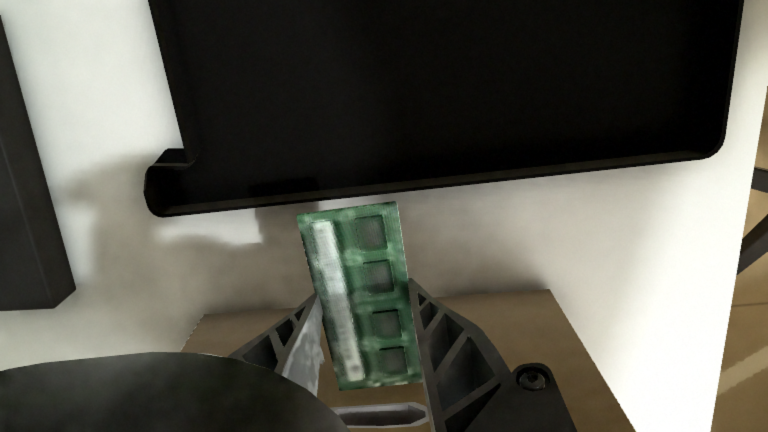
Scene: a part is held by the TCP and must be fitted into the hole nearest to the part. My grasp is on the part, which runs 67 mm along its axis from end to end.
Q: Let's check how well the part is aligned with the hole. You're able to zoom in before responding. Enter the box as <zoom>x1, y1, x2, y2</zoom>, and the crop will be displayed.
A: <zoom>160, 62, 530, 432</zoom>
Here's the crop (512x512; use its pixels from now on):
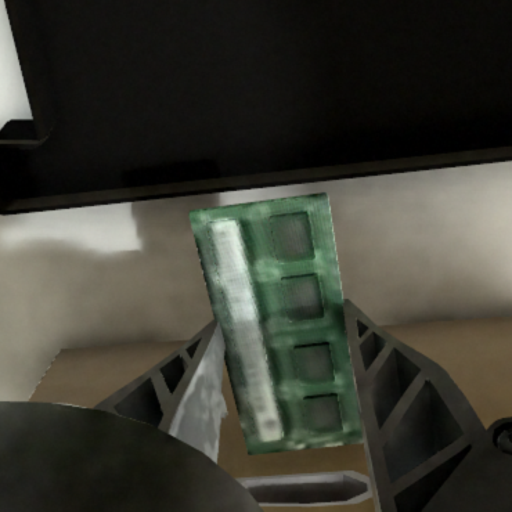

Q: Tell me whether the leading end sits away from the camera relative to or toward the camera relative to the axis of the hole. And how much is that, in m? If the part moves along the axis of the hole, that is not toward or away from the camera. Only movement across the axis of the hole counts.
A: 0.002 m away

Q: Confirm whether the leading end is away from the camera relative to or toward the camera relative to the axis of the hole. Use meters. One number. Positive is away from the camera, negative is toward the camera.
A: 0.002

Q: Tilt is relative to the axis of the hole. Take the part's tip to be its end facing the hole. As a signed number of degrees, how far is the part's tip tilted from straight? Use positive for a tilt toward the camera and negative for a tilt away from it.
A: -5.3°

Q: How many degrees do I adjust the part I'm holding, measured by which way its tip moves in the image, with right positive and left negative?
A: -3.5°

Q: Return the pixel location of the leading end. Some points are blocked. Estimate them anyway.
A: [305, 448]

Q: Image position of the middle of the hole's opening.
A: [297, 490]

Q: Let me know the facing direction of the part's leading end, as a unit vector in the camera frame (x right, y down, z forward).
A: [0.14, 0.89, 0.44]

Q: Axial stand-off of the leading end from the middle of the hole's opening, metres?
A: 0.011 m

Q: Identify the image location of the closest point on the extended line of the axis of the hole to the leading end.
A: [293, 455]

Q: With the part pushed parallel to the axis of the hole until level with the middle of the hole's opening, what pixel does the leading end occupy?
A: [309, 483]

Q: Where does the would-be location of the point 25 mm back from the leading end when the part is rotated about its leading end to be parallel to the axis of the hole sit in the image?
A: [295, 360]
